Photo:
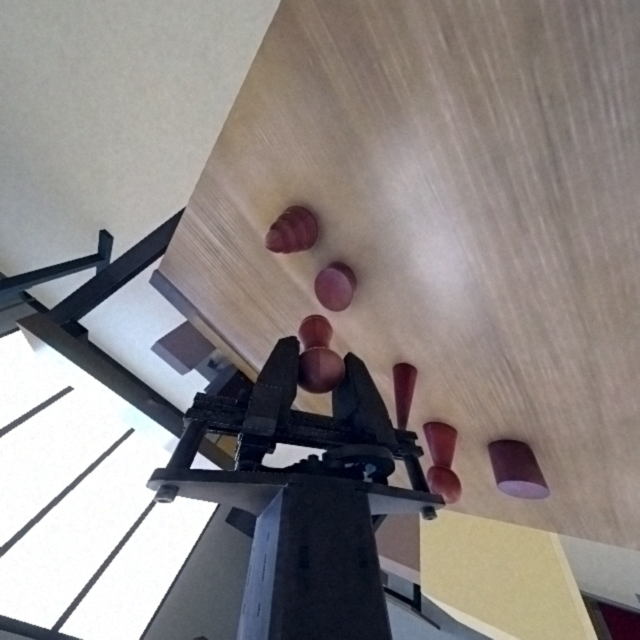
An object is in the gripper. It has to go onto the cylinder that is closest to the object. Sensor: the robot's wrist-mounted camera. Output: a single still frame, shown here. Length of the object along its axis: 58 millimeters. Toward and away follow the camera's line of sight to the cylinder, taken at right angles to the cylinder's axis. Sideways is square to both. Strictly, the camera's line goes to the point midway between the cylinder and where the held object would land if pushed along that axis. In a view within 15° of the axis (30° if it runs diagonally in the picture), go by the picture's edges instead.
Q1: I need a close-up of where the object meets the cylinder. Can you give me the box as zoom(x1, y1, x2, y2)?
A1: zoom(230, 220, 420, 410)
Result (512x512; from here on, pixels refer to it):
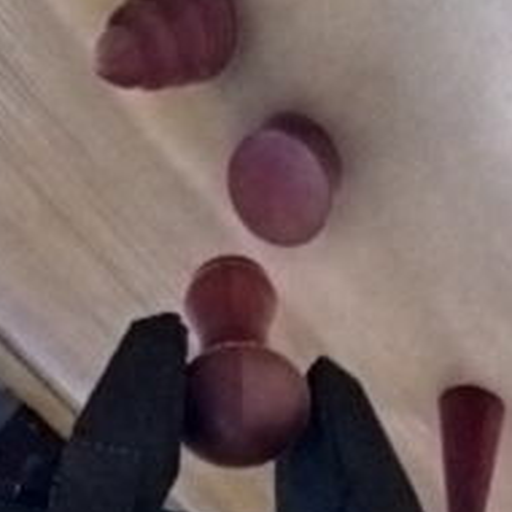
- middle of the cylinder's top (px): (276, 193)
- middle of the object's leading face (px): (229, 290)
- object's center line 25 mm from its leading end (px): (234, 344)
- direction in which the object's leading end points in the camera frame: [-0.07, -0.48, 0.88]
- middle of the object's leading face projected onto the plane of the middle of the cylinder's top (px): (270, 224)
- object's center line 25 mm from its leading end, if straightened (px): (191, 351)
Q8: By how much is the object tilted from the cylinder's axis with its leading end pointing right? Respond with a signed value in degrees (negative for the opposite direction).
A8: -18
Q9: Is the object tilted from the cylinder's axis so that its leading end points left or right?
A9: left
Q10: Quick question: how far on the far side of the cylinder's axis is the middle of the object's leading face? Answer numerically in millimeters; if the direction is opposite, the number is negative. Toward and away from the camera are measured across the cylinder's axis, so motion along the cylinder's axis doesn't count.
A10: +11.2
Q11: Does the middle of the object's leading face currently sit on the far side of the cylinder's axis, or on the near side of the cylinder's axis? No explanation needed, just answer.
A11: far side
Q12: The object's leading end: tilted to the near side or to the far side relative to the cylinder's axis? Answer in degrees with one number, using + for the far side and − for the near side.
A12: +20
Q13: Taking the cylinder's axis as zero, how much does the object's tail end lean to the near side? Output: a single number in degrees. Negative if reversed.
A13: +20
